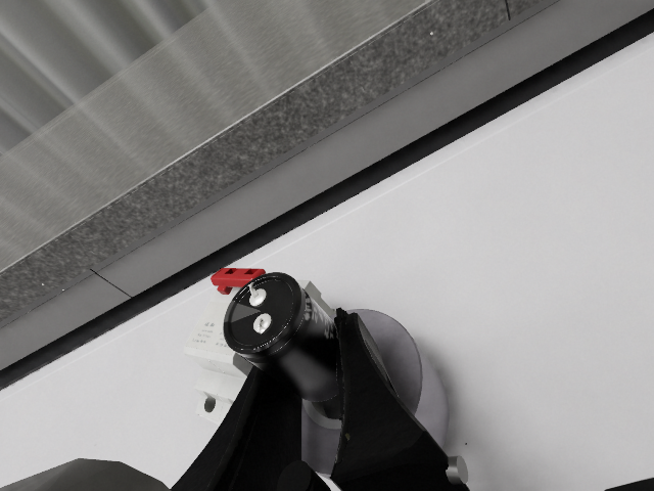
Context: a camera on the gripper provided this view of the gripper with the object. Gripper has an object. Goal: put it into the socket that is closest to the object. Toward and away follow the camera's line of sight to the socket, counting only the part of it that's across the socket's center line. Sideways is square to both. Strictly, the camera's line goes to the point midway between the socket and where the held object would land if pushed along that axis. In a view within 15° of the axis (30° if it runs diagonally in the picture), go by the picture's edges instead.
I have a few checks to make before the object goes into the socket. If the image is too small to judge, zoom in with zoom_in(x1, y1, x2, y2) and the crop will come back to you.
zoom_in(230, 280, 430, 480)
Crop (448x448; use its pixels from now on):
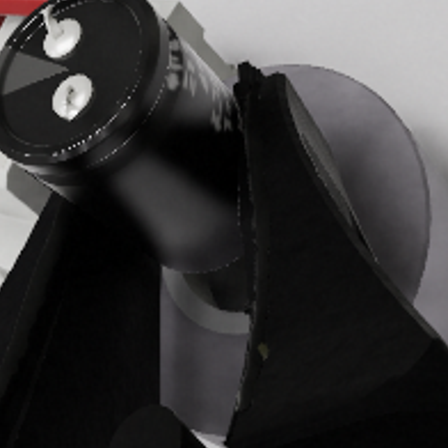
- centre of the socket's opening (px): [248, 225]
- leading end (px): [208, 191]
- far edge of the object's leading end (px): [160, 148]
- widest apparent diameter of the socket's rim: 172 px
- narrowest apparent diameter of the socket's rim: 138 px
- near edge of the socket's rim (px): [304, 275]
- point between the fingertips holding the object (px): [196, 151]
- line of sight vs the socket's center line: 36°

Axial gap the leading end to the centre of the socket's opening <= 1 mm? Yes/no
no
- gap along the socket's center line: 18 mm
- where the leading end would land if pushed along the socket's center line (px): [256, 233]

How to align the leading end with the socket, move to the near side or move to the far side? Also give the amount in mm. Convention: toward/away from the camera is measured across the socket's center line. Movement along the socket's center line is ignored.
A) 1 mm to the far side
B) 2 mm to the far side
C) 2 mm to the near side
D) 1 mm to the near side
B

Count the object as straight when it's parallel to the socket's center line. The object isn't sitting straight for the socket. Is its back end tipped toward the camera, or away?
Toward

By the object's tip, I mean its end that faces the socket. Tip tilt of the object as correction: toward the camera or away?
As correction, the tip should be tilted 4° toward the camera.
